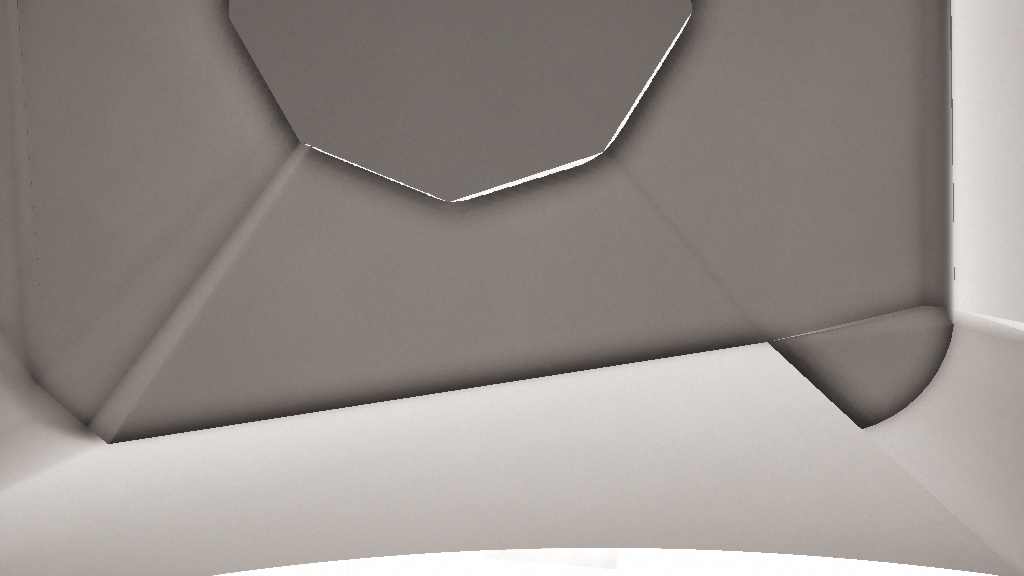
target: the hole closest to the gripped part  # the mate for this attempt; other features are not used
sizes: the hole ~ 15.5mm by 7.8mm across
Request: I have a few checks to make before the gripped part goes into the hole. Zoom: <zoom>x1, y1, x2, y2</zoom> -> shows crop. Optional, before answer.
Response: <zoom>400, 276, 700, 576</zoom>
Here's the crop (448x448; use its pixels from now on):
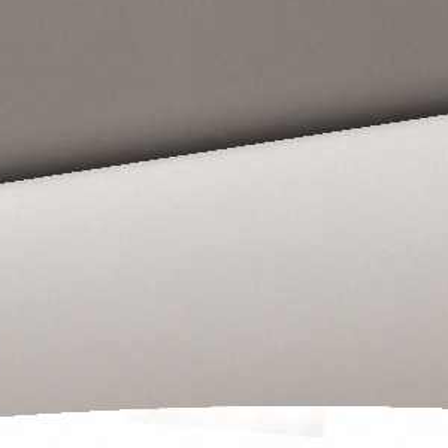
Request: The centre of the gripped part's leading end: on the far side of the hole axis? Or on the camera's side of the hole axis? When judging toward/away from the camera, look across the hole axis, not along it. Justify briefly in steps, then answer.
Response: Leading end at (202, 421), hole at (226, 394)
Gap along the axis ≈ 2.0 mm
Pushed straight in, it lands at (200, 444)
Its miss has a component of 52.1 px towards the camera
Scale that way ≈ 9.23 px/mm
Offset = 52.1 / 9.23 = 5.6 mm
Answer: Camera's side
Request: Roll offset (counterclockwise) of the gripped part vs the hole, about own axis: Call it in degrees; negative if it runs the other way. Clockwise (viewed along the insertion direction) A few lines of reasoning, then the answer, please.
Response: Across its leading end, its midline runs from (100, 434) to (302, 407)
Matched to the hole, that would run from (99, 421) to (306, 420)
So it's rolled about 14° counterclockwise
Answer: 14
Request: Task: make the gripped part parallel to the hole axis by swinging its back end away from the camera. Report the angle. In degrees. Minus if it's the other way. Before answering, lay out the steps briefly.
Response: If it were straight, the gripped part would be seen about 51° from end-on
It's seen about 61° from end-on
Its back end leans 61 - 51 = 10° away from the camera, so its leading end points towards the camera
Answer: -10
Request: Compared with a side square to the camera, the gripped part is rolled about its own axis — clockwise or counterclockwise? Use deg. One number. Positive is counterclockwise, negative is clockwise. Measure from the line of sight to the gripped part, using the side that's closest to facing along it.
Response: 12
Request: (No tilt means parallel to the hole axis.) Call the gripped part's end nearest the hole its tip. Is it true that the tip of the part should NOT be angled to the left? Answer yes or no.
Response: no
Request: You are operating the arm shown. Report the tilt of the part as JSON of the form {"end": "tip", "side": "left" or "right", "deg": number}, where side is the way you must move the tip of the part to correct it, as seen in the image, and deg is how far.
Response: {"end": "tip", "side": "left", "deg": 7}
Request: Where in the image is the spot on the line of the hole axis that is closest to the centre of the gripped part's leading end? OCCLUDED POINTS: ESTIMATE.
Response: (228, 372)
